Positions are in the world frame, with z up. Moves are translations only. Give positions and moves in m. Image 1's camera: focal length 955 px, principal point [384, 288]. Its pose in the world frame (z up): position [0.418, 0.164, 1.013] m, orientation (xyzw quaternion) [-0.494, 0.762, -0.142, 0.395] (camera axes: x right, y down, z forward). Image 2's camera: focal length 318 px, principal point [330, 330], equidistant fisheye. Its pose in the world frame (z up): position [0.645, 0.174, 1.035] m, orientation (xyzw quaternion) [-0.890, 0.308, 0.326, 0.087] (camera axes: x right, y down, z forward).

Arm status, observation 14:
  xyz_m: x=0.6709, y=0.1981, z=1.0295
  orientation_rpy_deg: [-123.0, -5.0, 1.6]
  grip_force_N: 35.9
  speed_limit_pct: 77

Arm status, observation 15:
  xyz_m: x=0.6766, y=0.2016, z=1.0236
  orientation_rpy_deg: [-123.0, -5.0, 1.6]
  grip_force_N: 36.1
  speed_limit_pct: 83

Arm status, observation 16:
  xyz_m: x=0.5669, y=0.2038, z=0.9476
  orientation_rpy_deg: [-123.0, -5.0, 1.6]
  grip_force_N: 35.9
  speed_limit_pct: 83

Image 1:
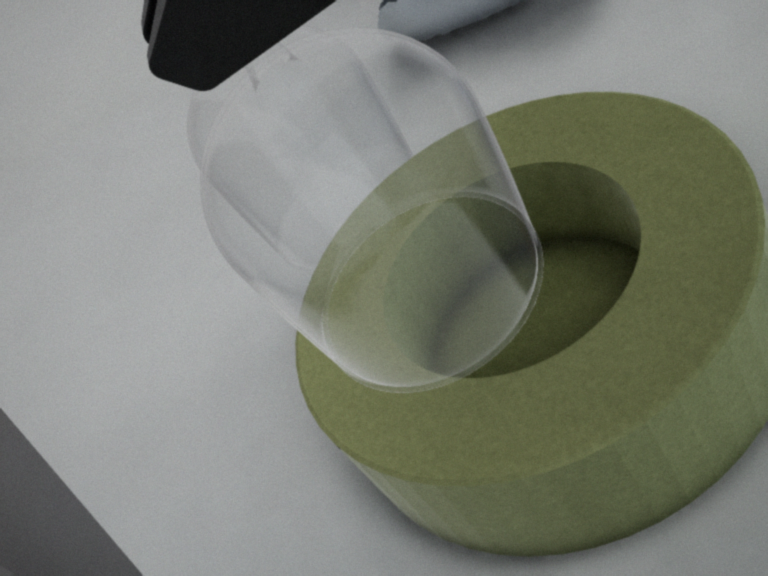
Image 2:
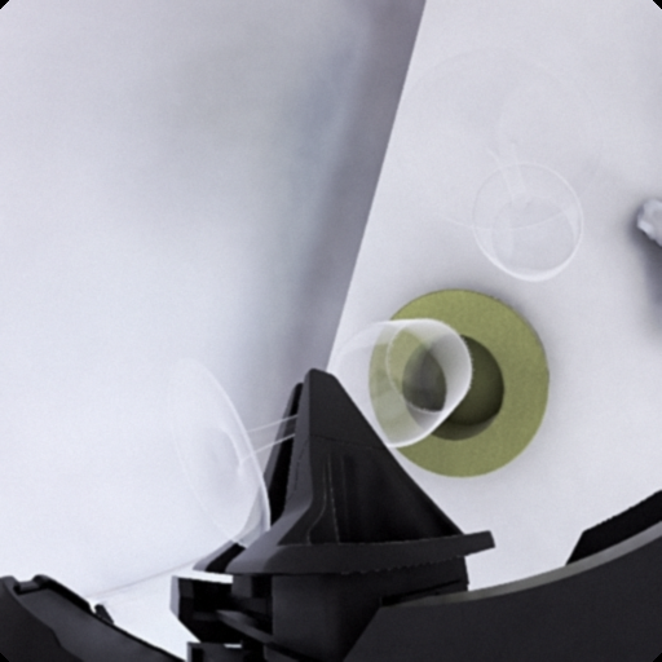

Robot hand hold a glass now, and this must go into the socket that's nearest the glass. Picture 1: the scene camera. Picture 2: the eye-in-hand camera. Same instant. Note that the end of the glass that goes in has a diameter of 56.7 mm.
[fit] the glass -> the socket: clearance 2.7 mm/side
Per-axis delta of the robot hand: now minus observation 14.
x=-0.1040, y=0.0057, z=-0.0819
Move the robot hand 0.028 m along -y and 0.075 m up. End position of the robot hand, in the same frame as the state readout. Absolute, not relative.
x=0.5669, y=0.1758, z=1.0226
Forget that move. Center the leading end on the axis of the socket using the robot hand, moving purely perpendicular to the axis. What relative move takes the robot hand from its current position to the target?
x=0.0014, y=-0.0174, z=0.0000
